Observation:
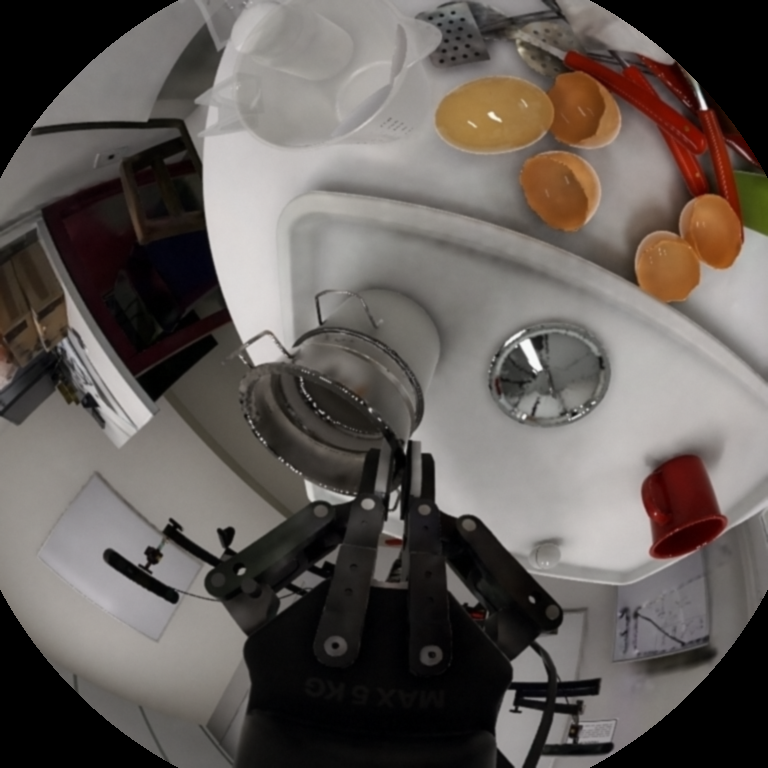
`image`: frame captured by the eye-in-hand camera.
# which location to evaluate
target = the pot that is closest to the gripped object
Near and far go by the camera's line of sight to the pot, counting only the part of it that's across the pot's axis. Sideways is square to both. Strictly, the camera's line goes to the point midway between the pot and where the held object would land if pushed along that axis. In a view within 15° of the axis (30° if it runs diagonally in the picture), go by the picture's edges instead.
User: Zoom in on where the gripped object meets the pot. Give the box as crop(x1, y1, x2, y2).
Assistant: crop(250, 250, 510, 510)
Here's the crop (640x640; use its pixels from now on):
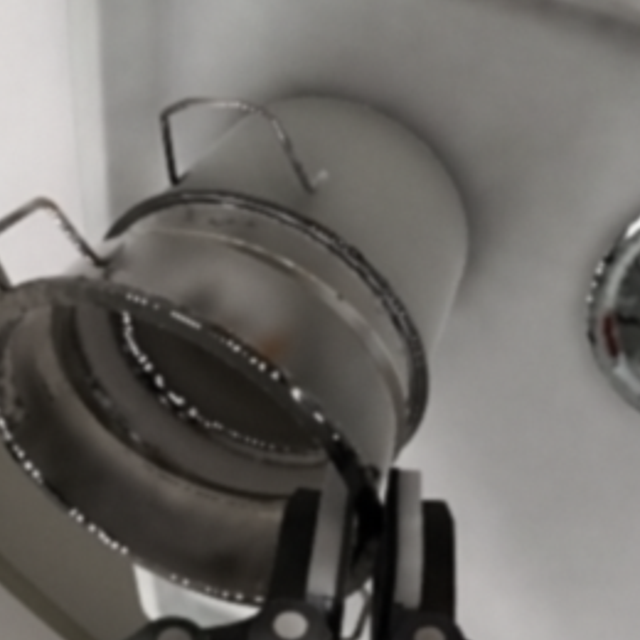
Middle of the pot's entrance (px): (246,355)
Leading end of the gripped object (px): (250,343)
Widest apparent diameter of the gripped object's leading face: 320 px
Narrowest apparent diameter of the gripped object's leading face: 218 px
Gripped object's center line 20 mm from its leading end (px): (214,397)
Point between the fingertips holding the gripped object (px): (369,491)
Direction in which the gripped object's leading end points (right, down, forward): [0.34, -0.61, 0.72]
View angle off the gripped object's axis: 48°
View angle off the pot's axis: 49°
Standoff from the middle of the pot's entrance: 3.5 mm
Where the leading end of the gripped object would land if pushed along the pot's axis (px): (256,335)
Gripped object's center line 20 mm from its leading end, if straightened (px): (216,398)

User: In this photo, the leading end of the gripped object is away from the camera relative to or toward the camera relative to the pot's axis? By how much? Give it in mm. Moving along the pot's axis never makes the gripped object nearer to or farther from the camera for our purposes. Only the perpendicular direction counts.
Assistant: 8.4 mm toward

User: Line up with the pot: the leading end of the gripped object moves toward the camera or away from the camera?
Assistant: Away
